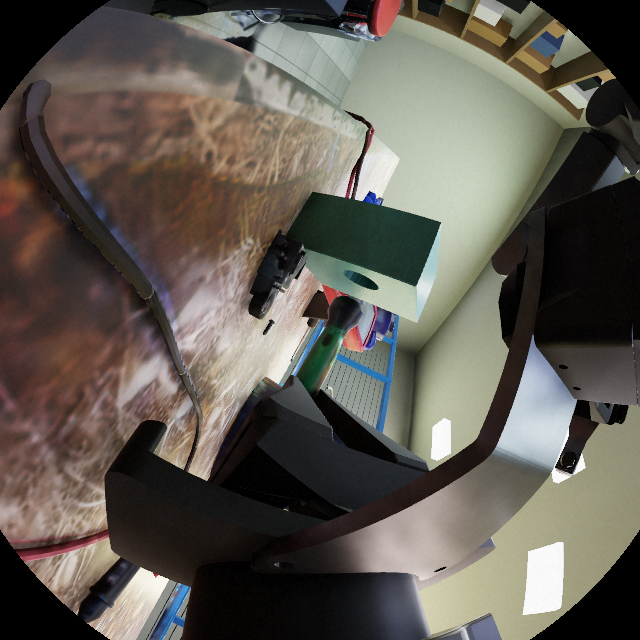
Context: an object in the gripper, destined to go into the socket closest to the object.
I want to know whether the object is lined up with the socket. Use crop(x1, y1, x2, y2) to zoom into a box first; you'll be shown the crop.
crop(240, 190, 450, 400)
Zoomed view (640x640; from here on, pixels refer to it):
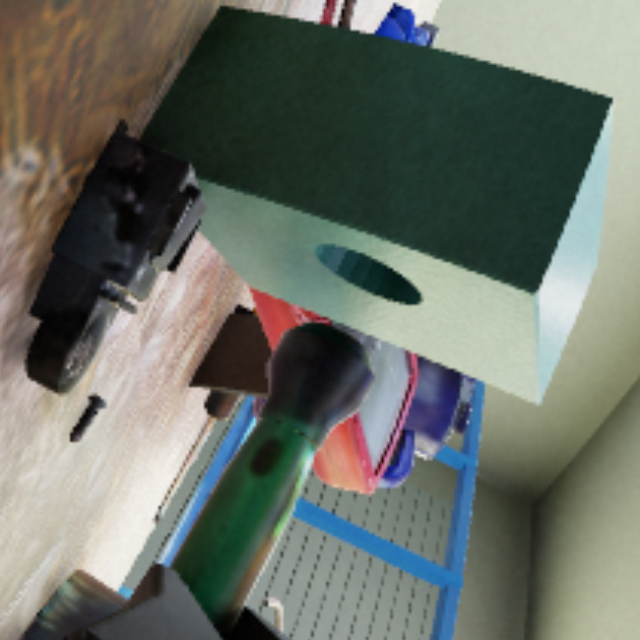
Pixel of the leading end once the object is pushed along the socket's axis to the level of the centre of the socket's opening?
(360, 293)
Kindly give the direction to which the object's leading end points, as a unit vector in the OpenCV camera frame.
[0.47, -0.87, 0.17]
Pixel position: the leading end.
(337, 340)
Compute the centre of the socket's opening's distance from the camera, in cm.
13.9 cm
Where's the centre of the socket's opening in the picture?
(368, 275)
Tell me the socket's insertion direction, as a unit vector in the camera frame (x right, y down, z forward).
[0.45, -0.89, 0.07]
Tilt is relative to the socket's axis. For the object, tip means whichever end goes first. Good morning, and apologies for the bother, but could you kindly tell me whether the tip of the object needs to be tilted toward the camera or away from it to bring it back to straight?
Toward
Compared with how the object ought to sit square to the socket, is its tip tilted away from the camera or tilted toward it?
Away from the camera
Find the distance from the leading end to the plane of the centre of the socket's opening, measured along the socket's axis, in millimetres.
10.1
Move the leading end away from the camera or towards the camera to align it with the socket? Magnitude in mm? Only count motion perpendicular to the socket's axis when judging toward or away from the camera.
13.3 mm towards
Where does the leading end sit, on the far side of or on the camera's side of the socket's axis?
Far side
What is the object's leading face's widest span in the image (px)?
85
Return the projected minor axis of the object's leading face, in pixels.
24
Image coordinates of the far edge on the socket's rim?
(361, 289)
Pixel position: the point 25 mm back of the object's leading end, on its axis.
(275, 458)
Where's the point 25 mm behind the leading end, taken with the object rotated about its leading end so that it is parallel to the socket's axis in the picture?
(277, 460)
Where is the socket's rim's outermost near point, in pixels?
(375, 259)
